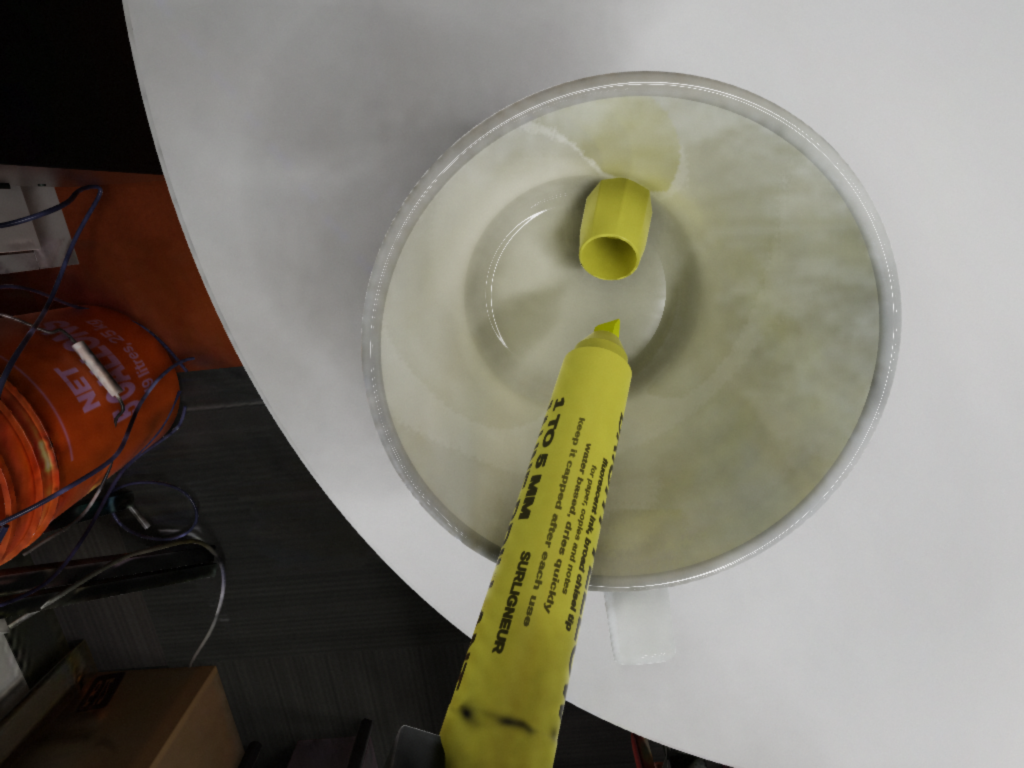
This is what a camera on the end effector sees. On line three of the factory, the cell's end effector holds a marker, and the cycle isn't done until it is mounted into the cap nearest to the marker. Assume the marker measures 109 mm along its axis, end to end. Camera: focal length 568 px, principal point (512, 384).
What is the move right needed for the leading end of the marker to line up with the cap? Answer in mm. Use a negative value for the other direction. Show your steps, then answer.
Leading end at (612, 320), cap at (608, 258)
Gap along the axis ≈ 21.2 mm
Pushed straight in, it lands at (622, 261)
Its miss has a component of 14.2 px right
Scale that way ≈ 3.8 px/mm
Offset = 14.2 / 3.8 = 3.7 mm
Final answer: -3.7

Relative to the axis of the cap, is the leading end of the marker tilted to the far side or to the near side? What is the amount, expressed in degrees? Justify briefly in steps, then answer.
Leading end at (612, 320)
50 mm back along its center line: (564, 502)
If it were straight, that would be at (578, 508)
The difference has a component of 1.7 px to the near side
At about 2.1 px/mm, that's 1.7 / 2.1 = 0.8 mm
Its back end leans asin(0.8 / 50) = 1° that way, so its leading end points to the far side
Final answer: 1° to the far side

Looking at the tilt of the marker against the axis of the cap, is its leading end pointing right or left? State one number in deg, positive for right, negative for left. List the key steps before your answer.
Leading end at (612, 320)
50 mm back along its center line: (564, 502)
If it were straight, that would be at (578, 508)
The difference has a component of 15.3 px left
At about 5.18 px/mm, that's 15.3 / 5.18 = 3.0 mm
Its back end leans asin(3.0 / 50) = 3° that way, so its leading end points right
Final answer: 3

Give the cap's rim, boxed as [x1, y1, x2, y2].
[581, 236, 636, 278]

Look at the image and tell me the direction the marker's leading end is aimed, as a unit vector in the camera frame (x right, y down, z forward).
[0.29, -0.77, 0.56]
